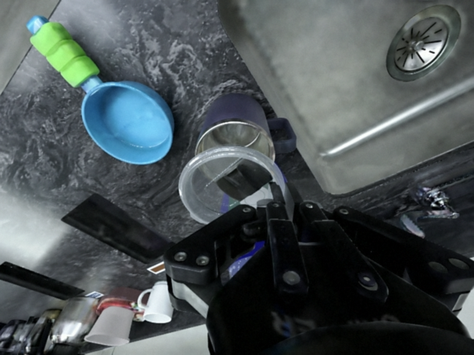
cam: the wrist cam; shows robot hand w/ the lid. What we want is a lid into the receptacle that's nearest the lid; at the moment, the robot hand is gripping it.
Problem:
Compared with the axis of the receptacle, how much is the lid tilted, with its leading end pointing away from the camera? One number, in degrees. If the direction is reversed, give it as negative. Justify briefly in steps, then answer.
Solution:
If it were straight, the lid would be seen about 40° from end-on
It's seen about 38° from end-on
Its rear end leans 40 - 38 = 2° nearer to the camera, so its leading end points further from the camera
Answer: 2

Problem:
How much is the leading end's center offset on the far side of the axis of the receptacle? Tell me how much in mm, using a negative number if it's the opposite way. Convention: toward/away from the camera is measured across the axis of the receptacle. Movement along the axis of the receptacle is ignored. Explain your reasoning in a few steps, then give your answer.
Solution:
Leading end at (232,182), receptacle at (234,159)
Gap along the axis ≈ 51.6 mm
Pushed straight in, it lands at (233,152)
Its miss has a component of 6.7 px nearer to the camera
Scale that way ≈ 0.76 px/mm
Offset = 6.7 / 0.76 = 8.8 mm
Answer: -8.8

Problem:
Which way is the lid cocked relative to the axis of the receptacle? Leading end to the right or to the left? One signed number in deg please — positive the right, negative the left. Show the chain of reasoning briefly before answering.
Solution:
Leading end at (232,182)
10 mm back along its center line: (232,189)
If it were straight, that would be at (232,190)
The difference has a component of 0.0 px to the left
At about 1.16 px/mm, that's 0.0 / 1.16 = 0.0 mm
Its rear end leans asin(0.0 / 10) = 0° that way
Answer: 0
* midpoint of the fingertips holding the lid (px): (279,193)
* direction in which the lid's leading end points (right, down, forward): [0.01, -0.60, 0.80]
